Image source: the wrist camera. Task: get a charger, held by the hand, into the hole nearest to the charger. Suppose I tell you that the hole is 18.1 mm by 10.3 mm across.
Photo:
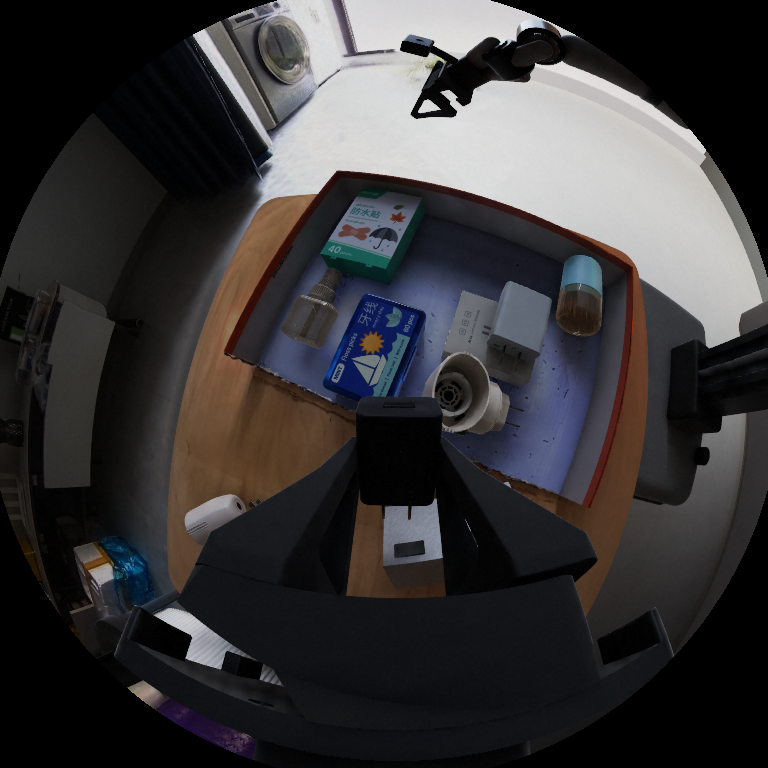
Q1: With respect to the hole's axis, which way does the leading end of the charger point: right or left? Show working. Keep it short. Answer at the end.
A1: Leading end at (396, 515)
50 mm back along its center line: (398, 426)
If it were straight, that would be at (370, 436)
The difference has a component of 30.6 px right
At about 2.54 px/mm, that's 30.6 / 2.54 = 12.0 mm
Its tail end leans asin(12.0 / 50) = 14° that way, so its leading end points left
Final answer: Left
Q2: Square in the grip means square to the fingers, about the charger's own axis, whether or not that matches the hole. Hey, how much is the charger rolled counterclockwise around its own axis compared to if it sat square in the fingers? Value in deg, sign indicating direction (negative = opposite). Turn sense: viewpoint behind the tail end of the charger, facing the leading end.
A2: -1
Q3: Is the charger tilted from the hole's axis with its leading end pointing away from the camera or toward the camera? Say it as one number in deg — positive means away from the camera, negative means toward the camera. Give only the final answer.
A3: -3
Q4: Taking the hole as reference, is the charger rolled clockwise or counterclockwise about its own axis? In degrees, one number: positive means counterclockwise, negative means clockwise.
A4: -2
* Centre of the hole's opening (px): (409, 549)
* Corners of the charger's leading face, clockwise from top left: (382, 511), (410, 511), (410, 520), (381, 519)
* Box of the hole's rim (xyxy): [394, 539, 425, 558]
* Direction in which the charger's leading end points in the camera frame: [0.00, 0.95, 0.31]
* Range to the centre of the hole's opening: 17.1 cm
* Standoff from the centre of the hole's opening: 36.5 mm
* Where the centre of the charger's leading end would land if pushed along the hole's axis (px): (408, 551)
